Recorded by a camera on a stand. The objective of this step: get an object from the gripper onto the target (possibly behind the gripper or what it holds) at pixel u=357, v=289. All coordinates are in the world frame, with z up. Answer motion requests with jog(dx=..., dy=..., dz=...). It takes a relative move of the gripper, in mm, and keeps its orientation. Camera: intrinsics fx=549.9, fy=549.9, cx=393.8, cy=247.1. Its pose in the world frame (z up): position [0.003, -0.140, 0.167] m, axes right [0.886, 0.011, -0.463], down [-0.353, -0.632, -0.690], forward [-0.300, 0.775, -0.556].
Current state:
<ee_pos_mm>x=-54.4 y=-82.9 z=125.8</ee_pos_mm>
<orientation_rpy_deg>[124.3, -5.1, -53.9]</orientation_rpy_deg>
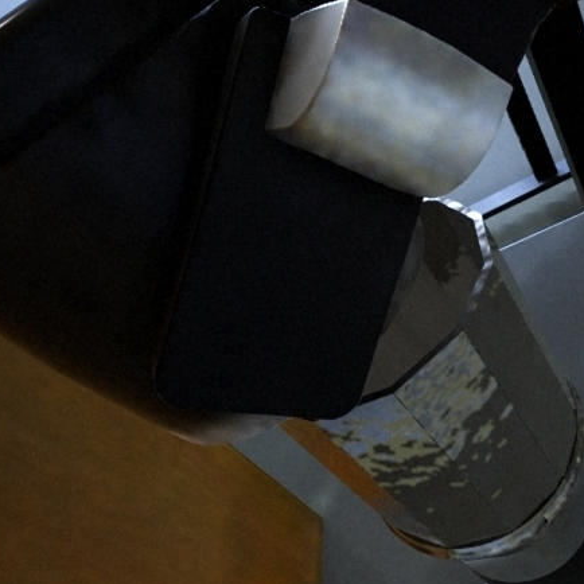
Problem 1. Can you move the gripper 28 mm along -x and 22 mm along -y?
jog(dx=-28.0, dy=-22.0, dz=0.0)
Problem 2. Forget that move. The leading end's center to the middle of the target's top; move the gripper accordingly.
jog(dx=8.3, dy=5.8, dz=-6.2)
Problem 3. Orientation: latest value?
[124.3, -5.1, -53.9]
